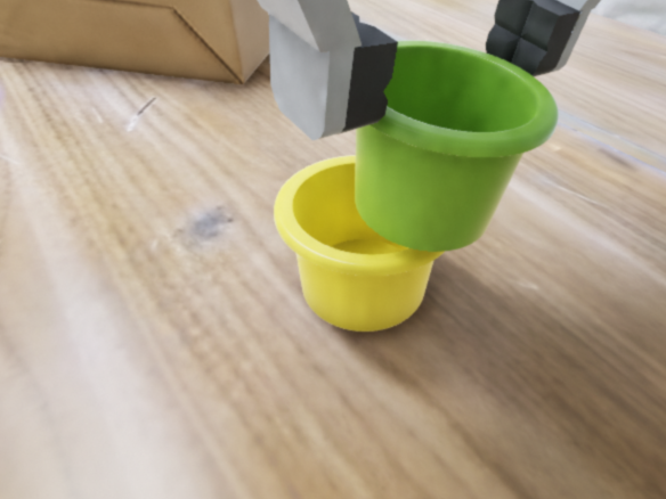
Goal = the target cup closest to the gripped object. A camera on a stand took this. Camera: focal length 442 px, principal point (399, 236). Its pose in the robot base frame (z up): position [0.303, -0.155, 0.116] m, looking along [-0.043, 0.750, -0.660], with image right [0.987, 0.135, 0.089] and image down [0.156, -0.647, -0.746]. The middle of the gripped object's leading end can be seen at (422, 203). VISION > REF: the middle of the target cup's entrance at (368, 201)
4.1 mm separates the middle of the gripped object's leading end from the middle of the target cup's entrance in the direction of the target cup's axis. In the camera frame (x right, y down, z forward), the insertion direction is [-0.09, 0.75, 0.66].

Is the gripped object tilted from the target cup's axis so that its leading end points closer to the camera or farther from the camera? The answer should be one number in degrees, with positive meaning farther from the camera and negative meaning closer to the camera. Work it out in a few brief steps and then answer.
If it were straight, the gripped object would be seen about 53° from end-on
It's seen about 51° from end-on
Its tail end leans 53 - 51 = 2° closer to the camera, so its leading end points farther from the camera
So: 2

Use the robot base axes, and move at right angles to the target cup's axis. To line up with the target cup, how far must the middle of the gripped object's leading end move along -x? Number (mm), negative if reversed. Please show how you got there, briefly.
Move right ≈ -15.8 mm, along [1.00, 0.08, 0.00]
Move farther from the camera ≈ 3.4 mm, along [-0.08, 1.00, 0.00]
x: -15.8 × 1.0 + 3.4 × -0.08 = -16.1 mm
So: 16.1

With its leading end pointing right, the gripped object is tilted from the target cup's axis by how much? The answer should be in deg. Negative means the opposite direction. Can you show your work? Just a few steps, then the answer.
Leading end at (422, 203)
30 mm back along its center line: (445, 108)
If it were straight, that would be at (438, 104)
The difference has a component of 6.9 px right
At about 4.14 px/mm, that's 6.9 / 4.14 = 1.7 mm
Its tail end leans asin(1.7 / 30) = 3° that way, so its leading end points left
So: -3

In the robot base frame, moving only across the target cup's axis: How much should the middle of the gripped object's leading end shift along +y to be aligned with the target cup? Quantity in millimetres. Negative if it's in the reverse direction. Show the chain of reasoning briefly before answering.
Move right ≈ -15.8 mm, along [1.00, 0.08, 0.00]
Move farther from the camera ≈ 3.4 mm, along [-0.08, 1.00, 0.00]
y: -15.8 × 0.08 + 3.4 × 1.0 = 2.1 mm
So: 2.1

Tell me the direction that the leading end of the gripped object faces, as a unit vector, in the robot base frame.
[-0.06, 0.04, -1.00]

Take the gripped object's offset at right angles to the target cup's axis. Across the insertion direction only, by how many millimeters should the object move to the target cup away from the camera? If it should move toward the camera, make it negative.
+3.4 mm

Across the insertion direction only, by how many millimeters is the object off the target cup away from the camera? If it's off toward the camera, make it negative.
-3.4 mm

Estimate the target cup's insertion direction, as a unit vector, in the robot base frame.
[0.00, 0.00, -1.00]

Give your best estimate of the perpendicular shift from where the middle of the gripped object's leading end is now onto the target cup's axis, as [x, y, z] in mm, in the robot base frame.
[-16.0, 2.1, 0.0]

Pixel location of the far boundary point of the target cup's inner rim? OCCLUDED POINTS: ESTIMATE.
(376, 162)

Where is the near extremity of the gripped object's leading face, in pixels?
(421, 252)

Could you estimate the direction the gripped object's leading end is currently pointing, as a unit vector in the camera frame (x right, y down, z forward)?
[-0.14, 0.71, 0.69]

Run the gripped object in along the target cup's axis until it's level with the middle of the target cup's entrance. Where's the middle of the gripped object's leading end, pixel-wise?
(421, 214)

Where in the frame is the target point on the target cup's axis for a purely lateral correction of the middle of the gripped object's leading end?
(369, 190)
